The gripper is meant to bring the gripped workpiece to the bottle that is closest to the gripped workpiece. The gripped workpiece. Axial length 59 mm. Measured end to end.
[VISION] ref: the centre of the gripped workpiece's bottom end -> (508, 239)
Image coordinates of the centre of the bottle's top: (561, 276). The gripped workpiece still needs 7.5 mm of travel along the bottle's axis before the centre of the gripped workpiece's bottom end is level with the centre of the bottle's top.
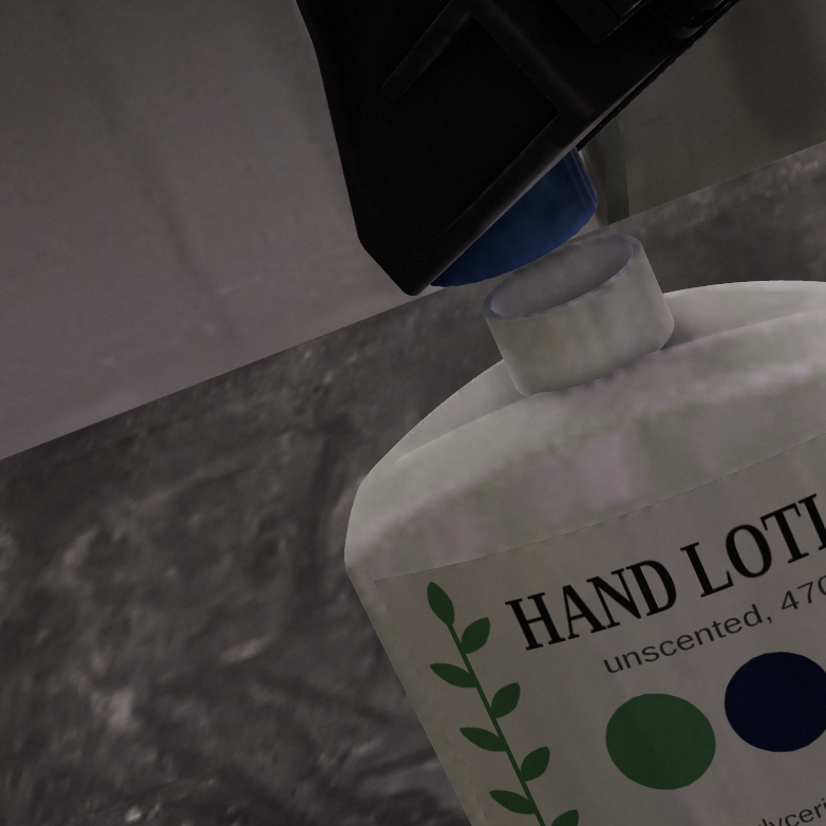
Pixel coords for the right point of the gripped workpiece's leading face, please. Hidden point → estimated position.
(600, 199)
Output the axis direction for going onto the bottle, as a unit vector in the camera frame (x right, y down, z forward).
[0.38, 0.85, 0.36]
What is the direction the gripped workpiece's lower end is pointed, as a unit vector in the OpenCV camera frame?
[0.39, 0.85, 0.36]
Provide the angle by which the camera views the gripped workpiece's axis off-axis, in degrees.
72°
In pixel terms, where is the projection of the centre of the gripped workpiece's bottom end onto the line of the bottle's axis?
(542, 233)
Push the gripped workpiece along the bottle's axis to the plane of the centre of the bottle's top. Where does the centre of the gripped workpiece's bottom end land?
(527, 281)
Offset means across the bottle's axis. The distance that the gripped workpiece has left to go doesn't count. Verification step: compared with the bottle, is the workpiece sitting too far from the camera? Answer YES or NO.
YES
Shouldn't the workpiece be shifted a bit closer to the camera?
Yes
